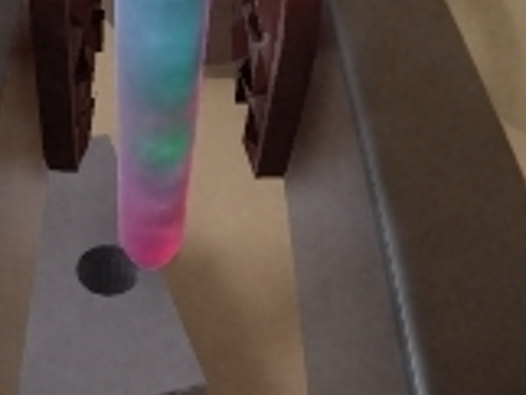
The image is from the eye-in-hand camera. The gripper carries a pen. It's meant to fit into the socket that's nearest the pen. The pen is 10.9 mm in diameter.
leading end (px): (150, 249)
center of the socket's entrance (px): (107, 270)
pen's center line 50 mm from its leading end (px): (158, 88)
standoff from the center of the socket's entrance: 0.84 cm
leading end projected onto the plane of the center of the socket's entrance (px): (146, 273)
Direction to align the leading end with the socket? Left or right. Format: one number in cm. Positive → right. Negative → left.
-0.71
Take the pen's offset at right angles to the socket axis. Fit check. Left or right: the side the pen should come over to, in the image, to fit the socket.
Left
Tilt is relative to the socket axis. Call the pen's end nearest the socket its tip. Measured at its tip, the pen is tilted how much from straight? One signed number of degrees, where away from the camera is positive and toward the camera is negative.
+8.7°
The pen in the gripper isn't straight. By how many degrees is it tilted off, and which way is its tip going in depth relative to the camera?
8.7°, tip away from the camera
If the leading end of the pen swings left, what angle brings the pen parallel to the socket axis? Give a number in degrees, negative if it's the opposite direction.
3.3
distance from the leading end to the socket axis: 0.72 cm
